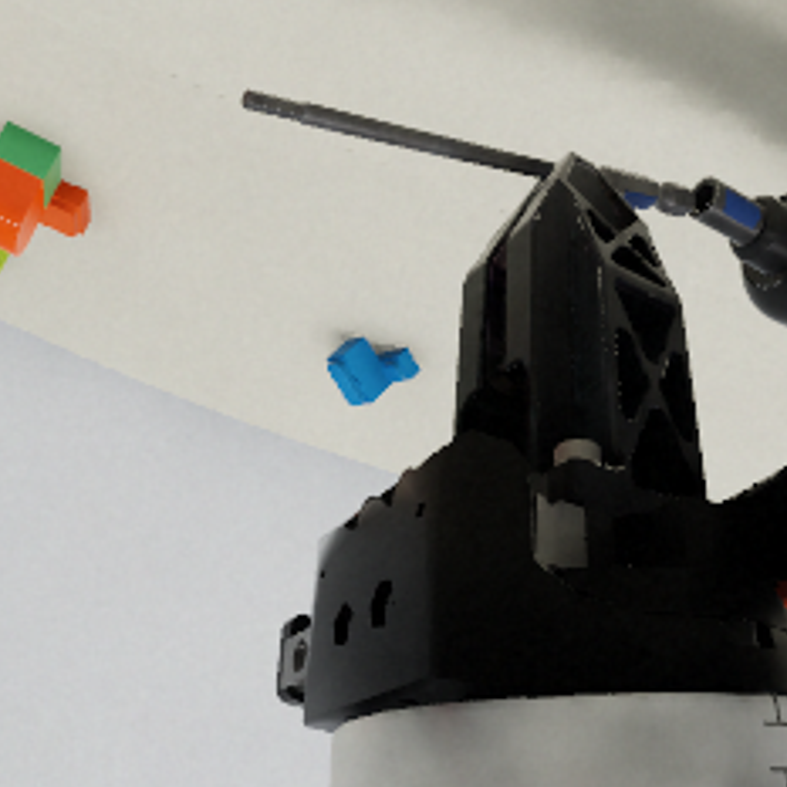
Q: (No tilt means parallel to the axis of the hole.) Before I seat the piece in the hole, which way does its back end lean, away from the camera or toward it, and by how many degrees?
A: Toward the camera, by 17 degrees.

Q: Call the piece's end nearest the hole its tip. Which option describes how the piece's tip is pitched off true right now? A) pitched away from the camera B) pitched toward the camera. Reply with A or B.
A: A

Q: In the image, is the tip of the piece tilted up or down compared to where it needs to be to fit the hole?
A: up

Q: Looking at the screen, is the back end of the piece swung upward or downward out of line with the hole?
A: downward

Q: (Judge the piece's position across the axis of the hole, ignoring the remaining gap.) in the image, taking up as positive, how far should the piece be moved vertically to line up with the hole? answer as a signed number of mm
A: +2.7 mm

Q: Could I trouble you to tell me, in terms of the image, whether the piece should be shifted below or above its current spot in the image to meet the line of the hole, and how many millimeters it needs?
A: Above, 2.7 mm

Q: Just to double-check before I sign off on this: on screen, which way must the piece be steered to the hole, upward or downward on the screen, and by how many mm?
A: Upward, 2.7 mm
